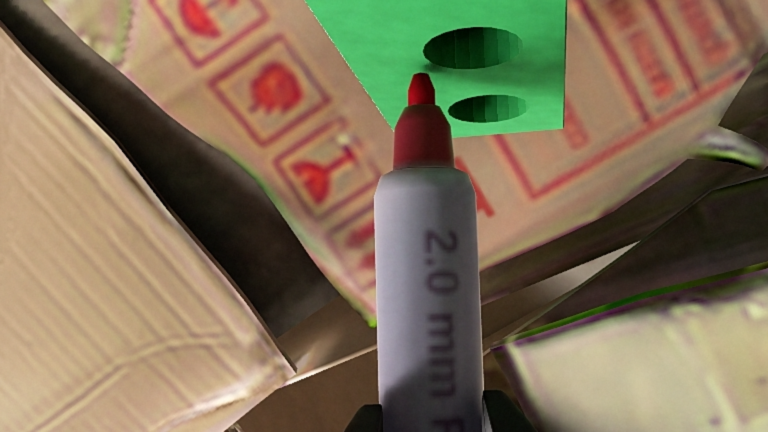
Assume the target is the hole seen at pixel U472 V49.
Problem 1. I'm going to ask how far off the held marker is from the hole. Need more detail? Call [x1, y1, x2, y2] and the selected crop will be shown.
[310, 0, 650, 340]
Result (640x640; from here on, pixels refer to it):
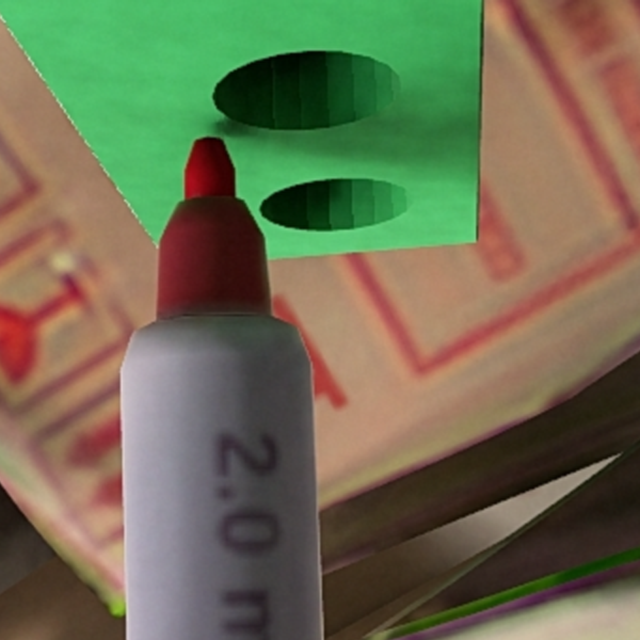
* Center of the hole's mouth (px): (305, 93)
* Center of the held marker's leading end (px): (208, 136)
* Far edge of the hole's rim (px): (304, 130)
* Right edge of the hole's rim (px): (401, 88)
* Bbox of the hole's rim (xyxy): [212, 51, 400, 130]
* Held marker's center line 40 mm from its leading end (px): (224, 609)
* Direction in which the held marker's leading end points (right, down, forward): [-0.03, -0.99, 0.12]
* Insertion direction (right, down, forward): [-0.01, -0.98, 0.21]
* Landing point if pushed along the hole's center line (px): (208, 126)
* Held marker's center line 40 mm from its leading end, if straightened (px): (220, 608)

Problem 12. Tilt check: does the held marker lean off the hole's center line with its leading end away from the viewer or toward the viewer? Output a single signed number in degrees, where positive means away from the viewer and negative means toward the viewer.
-5

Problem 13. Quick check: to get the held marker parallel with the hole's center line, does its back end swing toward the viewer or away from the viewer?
Toward

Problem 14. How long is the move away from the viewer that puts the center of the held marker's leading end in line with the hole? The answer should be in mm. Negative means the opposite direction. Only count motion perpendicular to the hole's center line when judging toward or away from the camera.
-5.7
